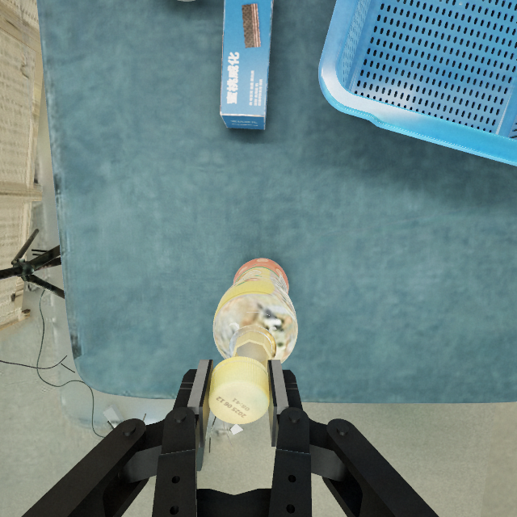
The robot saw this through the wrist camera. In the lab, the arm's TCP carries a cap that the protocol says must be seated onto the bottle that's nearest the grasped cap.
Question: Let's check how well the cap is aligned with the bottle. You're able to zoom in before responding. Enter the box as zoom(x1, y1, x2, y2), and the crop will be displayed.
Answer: zoom(160, 270, 300, 410)
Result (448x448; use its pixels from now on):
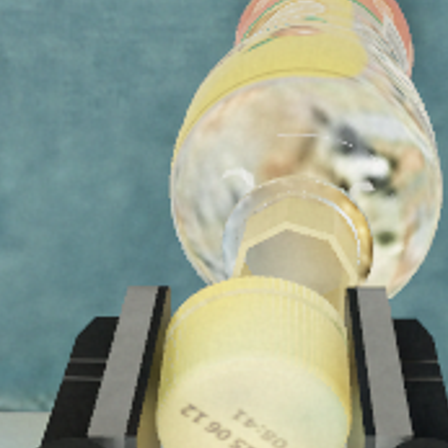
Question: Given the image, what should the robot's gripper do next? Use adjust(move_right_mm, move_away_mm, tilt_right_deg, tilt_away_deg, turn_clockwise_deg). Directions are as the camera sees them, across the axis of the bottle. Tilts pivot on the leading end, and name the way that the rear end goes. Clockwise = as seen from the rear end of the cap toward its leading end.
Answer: adjust(4.6, 1.8, -6, -16, 0)
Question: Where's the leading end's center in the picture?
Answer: (256, 345)
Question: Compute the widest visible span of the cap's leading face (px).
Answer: 184 px
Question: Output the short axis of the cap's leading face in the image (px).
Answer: 135 px
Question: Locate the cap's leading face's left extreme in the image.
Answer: (164, 338)
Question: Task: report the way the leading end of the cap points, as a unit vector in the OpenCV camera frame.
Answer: [-0.02, -0.42, 0.91]
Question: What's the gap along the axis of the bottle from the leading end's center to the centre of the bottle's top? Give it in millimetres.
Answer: 28.0 mm
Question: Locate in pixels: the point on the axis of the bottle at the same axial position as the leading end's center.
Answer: (282, 360)
